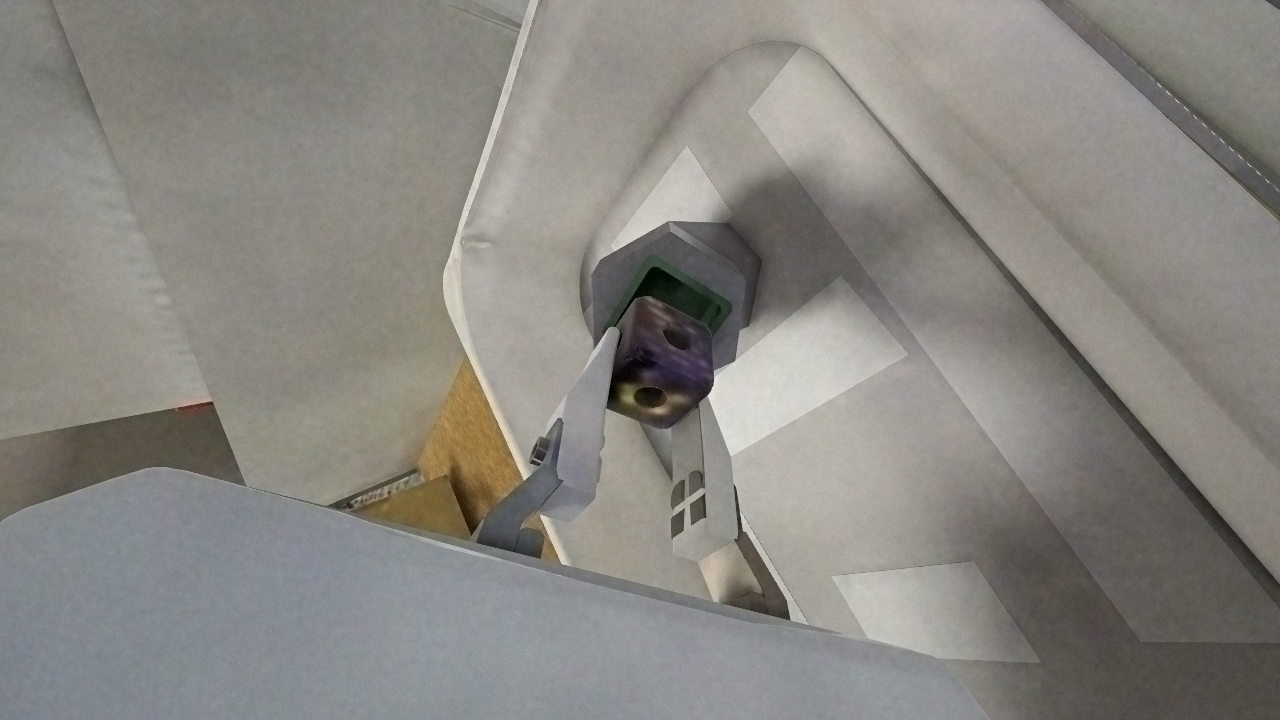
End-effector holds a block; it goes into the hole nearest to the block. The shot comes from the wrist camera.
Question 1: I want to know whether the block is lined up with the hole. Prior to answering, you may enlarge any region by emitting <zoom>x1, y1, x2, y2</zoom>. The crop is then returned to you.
<zoom>480, 220, 740, 480</zoom>
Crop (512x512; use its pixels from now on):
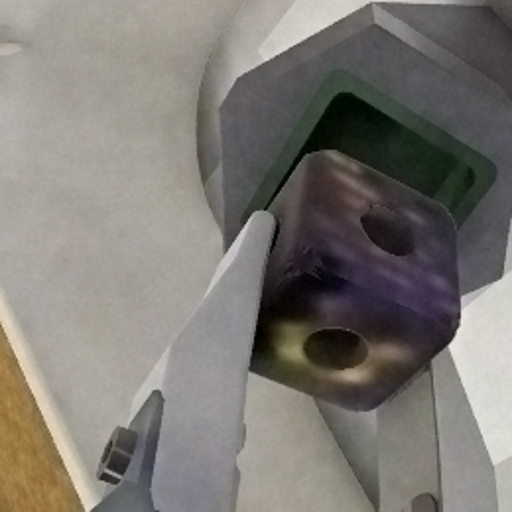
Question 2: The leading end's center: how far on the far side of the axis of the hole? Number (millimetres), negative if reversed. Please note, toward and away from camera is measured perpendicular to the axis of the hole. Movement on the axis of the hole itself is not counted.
-0.4
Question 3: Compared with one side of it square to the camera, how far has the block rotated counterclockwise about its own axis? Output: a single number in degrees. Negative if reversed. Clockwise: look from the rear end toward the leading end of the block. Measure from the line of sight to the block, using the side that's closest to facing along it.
-27
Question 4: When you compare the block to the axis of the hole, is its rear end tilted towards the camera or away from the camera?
Away
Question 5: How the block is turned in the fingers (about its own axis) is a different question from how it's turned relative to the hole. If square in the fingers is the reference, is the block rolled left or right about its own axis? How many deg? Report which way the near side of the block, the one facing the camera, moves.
Left, 1°
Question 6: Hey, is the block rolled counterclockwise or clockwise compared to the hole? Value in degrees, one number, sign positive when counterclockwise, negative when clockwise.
1
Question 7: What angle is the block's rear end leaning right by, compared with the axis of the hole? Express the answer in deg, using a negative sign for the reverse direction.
-3
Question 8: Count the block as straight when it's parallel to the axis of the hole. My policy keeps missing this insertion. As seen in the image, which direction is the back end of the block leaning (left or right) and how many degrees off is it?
Left, 3 degrees
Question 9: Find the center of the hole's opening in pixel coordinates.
(366, 198)
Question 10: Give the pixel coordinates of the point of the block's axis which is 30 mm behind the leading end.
(337, 332)
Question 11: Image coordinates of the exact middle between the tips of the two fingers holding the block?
(327, 278)
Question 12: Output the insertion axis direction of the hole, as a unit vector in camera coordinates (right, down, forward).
[0.04, -0.44, 0.90]
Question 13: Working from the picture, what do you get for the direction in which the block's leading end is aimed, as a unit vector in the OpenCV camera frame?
[0.09, -0.71, 0.70]
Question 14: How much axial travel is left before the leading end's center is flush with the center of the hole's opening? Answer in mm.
16.9 mm
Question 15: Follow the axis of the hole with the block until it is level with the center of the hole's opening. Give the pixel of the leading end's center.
(347, 197)
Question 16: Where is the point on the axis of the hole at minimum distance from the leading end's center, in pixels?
(367, 226)
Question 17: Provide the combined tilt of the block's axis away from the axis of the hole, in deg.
19°
